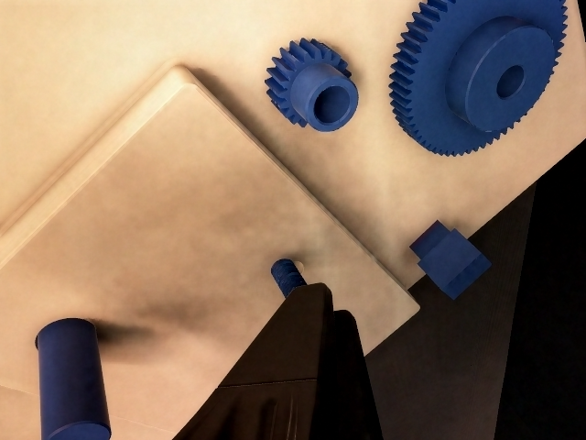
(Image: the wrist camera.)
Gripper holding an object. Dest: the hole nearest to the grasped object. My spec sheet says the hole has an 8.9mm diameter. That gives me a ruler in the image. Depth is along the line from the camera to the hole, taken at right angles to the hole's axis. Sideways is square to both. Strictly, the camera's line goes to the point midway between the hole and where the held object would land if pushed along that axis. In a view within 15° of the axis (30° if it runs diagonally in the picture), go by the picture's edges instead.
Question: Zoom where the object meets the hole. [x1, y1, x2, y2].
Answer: [220, 210, 320, 310]
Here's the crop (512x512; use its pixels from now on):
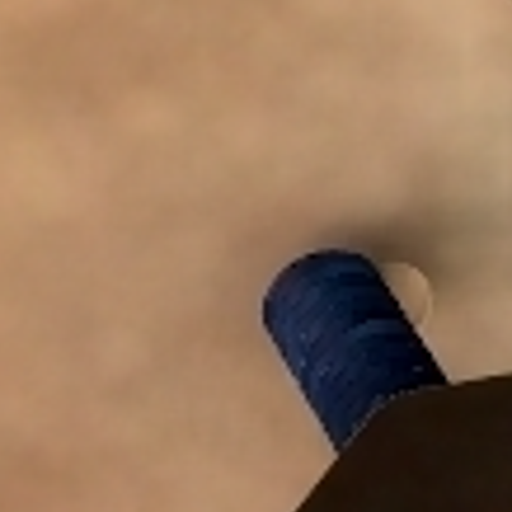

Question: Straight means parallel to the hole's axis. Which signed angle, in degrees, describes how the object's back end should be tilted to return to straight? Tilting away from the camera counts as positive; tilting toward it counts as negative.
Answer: +6.6°

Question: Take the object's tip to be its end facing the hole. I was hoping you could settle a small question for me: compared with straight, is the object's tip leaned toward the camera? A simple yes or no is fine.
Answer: No

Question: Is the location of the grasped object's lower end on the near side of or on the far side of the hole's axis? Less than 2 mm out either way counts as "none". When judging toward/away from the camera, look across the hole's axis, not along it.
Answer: Near side

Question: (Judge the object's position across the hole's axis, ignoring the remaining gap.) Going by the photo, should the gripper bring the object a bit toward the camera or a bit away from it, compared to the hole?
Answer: A bit away from the camera, 6.3 mm.
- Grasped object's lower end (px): [320, 297]
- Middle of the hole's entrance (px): [368, 316]
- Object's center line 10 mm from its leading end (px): [375, 389]
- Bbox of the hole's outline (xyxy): [306, 264, 429, 367]
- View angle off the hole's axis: 48.7 degrees
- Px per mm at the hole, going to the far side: 9.9
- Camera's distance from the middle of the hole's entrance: 17.3 cm
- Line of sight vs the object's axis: 41.2 degrees
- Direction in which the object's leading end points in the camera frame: [-0.36, -0.49, 0.80]
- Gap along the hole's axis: 2.0 mm
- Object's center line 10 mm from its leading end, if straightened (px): [381, 400]
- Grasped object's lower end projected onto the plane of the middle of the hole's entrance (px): [308, 278]
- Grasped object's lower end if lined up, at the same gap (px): [380, 335]
